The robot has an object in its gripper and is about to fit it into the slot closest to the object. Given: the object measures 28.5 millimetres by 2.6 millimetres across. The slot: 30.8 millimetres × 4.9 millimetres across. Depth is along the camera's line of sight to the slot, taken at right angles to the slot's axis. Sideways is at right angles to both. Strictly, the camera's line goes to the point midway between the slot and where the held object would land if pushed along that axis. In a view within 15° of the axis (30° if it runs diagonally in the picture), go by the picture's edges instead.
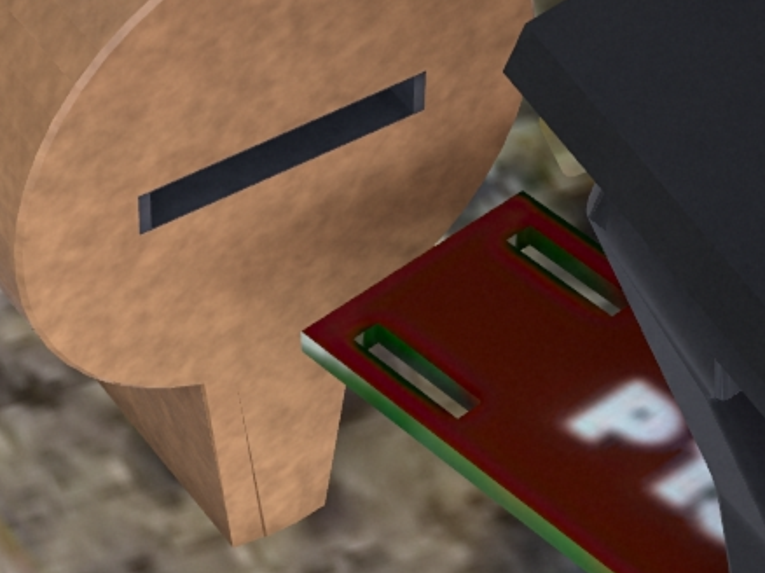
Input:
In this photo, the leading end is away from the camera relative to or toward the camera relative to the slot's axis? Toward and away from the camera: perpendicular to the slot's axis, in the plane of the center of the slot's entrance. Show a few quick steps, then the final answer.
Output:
Leading end at (413, 269), slot at (283, 152)
Gap along the axis ≈ 22.4 mm
Pushed straight in, it lands at (287, 132)
Its miss has a component of 12.1 px toward the camera
Scale that way ≈ 6.15 px/mm
Offset = 12.1 / 6.15 = 2.0 mm
Final answer: Toward

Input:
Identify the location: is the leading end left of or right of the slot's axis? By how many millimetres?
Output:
Right, 1.6 mm

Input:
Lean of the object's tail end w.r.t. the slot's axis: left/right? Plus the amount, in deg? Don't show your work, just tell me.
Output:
Right, 9 deg

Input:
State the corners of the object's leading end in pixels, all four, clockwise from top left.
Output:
(300, 331), (522, 190), (522, 209), (301, 351)

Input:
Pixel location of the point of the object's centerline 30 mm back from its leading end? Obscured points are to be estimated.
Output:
(637, 435)

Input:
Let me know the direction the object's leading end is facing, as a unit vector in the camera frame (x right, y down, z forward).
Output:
[-0.62, -0.52, 0.59]

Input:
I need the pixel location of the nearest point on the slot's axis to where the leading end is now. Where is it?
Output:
(408, 289)
